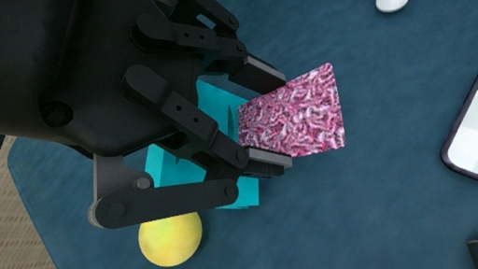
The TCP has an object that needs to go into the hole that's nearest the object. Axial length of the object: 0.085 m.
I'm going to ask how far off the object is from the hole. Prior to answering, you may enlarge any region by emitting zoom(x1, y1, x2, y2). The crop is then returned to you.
zoom(190, 40, 370, 220)
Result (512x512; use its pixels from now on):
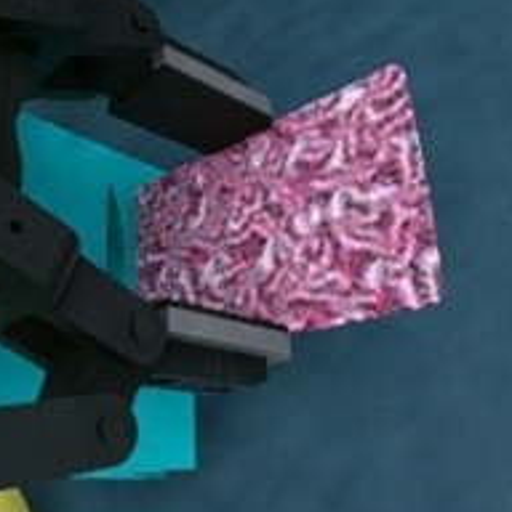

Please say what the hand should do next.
Tilt the object's back end 3° up in the image and 5° closer to the camera, pivoting on its leading end. Move the object 2 mm up in the image and 4 mm closer to the camera. Then push it straight in.
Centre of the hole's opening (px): [116, 277]
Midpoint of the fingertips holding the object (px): [243, 231]
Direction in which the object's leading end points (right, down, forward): [-0.70, 0.25, 0.67]
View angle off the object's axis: 48°
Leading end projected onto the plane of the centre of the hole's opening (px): [128, 278]
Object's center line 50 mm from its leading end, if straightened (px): [267, 218]
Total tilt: 6°
